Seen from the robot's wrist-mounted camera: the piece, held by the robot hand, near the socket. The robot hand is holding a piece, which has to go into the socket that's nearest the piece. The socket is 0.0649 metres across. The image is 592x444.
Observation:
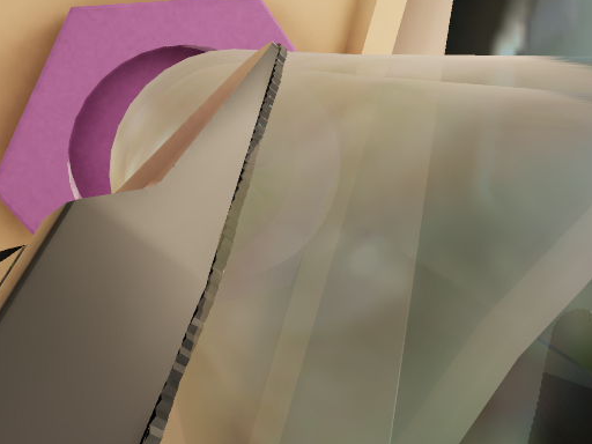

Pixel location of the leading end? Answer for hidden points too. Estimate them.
(233, 167)
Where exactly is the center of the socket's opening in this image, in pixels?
(188, 158)
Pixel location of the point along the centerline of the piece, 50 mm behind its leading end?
(299, 223)
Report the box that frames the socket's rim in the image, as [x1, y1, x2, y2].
[67, 44, 296, 267]
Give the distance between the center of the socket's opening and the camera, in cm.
19.4 cm
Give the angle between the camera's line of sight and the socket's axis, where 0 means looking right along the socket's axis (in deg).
12°
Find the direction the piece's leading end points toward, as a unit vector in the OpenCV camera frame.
[-0.37, -0.14, 0.92]
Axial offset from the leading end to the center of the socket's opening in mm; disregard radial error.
Unclear when looking along the axis: roughly 12 to 33 mm. A look from the side would settle it.
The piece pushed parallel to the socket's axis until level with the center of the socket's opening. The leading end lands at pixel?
(212, 153)
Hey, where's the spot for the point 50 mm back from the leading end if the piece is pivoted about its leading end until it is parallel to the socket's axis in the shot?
(295, 209)
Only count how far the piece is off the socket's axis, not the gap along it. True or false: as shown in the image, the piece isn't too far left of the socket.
True
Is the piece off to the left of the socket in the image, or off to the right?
It's off to the right.
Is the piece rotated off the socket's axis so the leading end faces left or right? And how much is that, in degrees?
left, 1°
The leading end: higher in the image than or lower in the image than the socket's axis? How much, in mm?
higher, 1.0 mm
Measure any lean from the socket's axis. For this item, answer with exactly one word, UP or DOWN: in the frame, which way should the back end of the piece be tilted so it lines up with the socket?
UP
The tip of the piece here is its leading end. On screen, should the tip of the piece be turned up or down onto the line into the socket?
down
